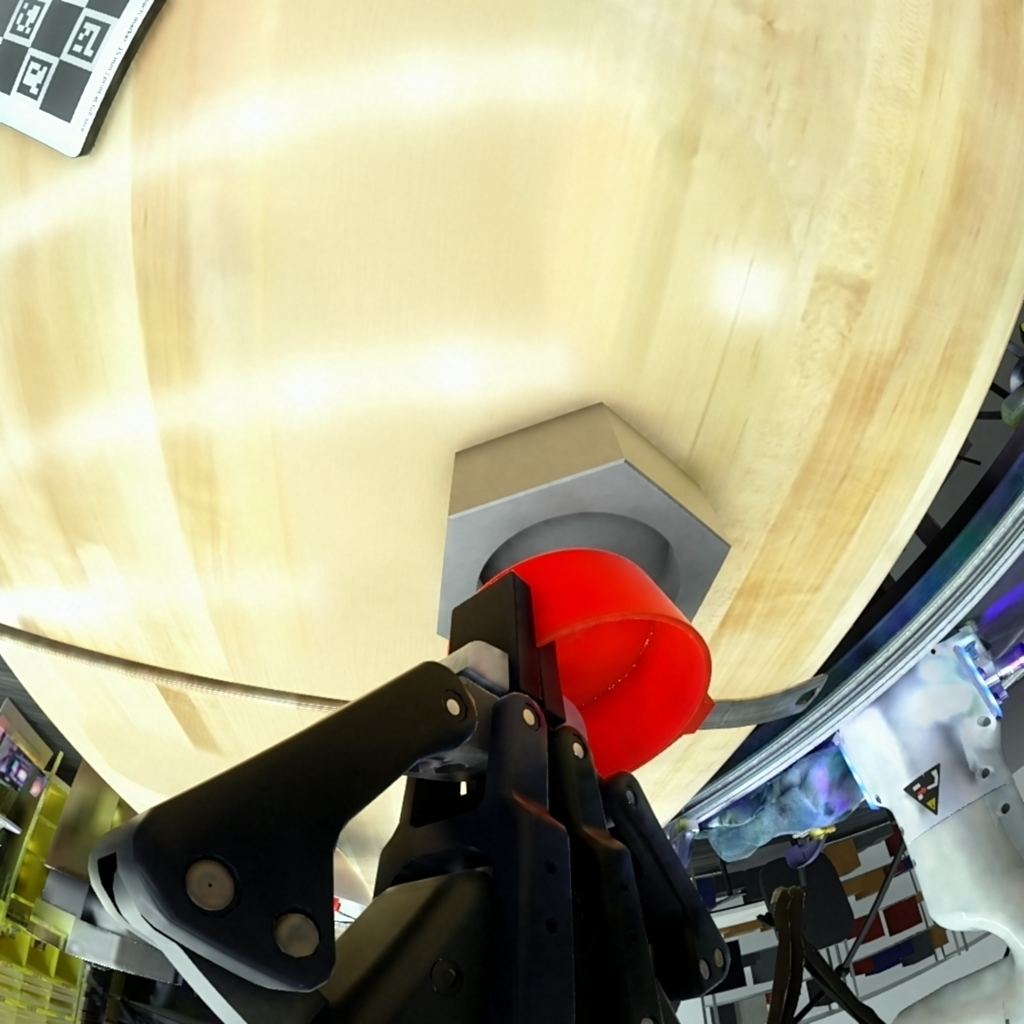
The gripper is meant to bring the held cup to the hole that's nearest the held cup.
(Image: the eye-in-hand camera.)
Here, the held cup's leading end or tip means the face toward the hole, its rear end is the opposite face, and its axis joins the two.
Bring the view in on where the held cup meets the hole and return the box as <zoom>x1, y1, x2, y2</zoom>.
<zoom>370, 390, 830, 850</zoom>
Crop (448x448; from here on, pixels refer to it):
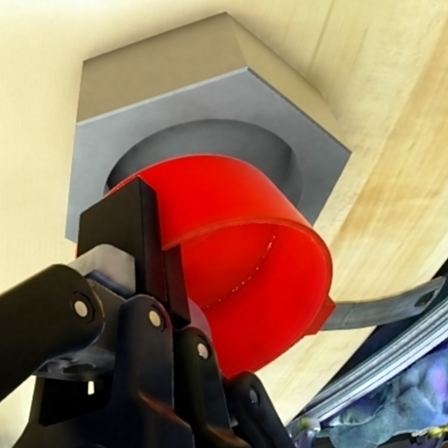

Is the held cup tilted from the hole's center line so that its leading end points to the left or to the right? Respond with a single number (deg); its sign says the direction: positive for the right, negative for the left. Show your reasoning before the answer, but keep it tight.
Leading end at (181, 243)
30 mm back along its center line: (212, 309)
If it were straight, that would be at (189, 322)
The difference has a component of 24.5 px to the right
At about 3.5 px/mm, that's 24.5 / 3.5 = 7.0 mm
Its rear end leans asin(7.0 / 30) = 13° that way, so its leading end points to the left
=> -13

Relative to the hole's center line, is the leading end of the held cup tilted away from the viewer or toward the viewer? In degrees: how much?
away, 7°

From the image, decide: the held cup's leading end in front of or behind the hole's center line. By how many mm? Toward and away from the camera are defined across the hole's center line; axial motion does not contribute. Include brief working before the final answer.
Leading end at (181, 243), hole at (204, 200)
Gap along the axis ≈ 20.6 mm
Pushed straight in, it lands at (175, 199)
Its miss has a component of 5.3 px toward the viewer
Scale that way ≈ 1.94 px/mm
Offset = 5.3 / 1.94 = 2.7 mm
=> in front, 2.7 mm

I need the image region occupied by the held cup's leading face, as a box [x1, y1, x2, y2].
[75, 152, 276, 316]

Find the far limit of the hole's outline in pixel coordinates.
(211, 260)

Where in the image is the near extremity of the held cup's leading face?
(162, 158)
